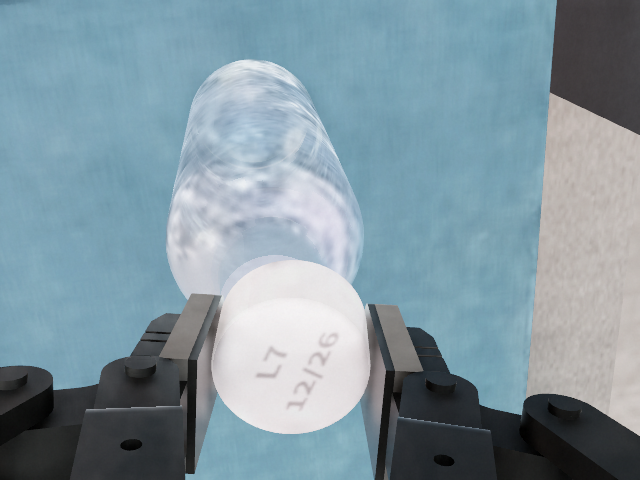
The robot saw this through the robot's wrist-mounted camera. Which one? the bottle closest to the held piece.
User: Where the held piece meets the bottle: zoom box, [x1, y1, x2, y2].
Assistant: [120, 160, 360, 400]
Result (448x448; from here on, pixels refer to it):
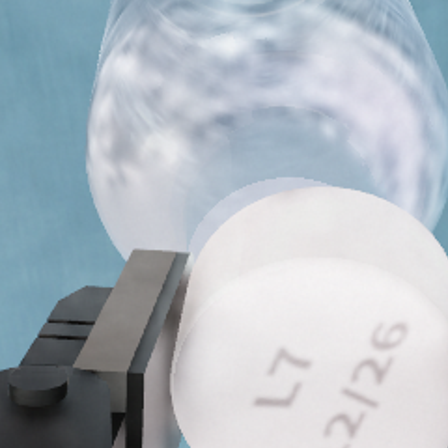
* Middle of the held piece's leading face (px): x=323, y=309
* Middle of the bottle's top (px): x=286, y=268
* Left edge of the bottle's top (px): x=186, y=284
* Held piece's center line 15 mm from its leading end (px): x=320, y=380
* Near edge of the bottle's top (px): x=271, y=178
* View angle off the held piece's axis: 30°
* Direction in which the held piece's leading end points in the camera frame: [-0.02, -0.39, 0.92]
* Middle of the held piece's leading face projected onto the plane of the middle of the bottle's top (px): x=311, y=243

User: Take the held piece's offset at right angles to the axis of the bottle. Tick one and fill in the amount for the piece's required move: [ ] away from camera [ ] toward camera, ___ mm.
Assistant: Away from camera, 3.1 mm

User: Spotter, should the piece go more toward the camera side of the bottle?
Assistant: No
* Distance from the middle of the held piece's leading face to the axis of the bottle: 0.0048 m
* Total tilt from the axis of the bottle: 6°
